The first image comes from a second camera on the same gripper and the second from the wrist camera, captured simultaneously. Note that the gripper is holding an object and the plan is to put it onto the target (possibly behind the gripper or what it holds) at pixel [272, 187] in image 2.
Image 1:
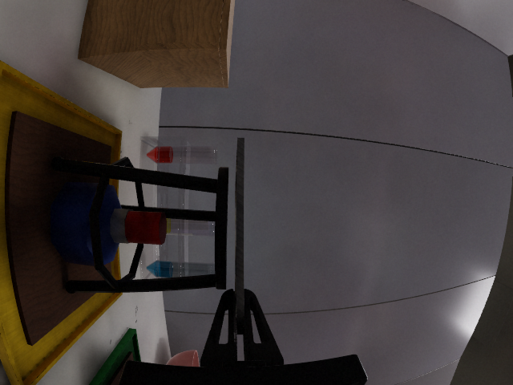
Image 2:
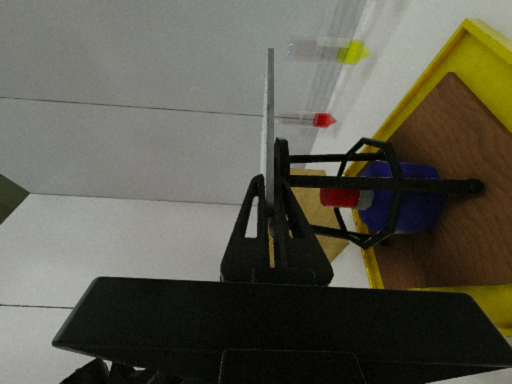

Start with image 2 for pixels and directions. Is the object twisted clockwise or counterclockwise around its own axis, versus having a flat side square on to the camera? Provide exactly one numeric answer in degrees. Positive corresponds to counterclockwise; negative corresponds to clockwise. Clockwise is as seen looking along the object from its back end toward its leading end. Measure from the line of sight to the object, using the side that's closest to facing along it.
27

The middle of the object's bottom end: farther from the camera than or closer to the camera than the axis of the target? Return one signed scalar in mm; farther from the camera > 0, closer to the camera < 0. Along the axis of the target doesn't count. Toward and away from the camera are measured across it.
3

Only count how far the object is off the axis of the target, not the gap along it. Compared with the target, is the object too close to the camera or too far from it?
Too far

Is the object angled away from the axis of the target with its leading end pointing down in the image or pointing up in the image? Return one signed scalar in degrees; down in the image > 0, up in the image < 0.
-1

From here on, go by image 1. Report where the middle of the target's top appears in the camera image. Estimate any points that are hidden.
x=227, y=228

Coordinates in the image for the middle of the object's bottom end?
x=235, y=237

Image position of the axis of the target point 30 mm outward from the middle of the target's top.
x=266, y=229

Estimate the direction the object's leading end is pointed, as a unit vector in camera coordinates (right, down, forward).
[-1.00, -0.01, -0.09]

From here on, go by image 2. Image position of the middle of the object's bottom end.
x=266, y=163

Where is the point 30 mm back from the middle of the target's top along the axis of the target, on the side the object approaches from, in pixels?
x=241, y=186

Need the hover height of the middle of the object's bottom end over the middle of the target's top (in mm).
7

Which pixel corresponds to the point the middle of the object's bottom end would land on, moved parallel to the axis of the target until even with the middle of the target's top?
x=274, y=163

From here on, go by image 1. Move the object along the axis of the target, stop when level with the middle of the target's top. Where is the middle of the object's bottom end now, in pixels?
x=226, y=237

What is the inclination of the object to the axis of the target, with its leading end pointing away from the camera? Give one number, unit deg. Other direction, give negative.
1
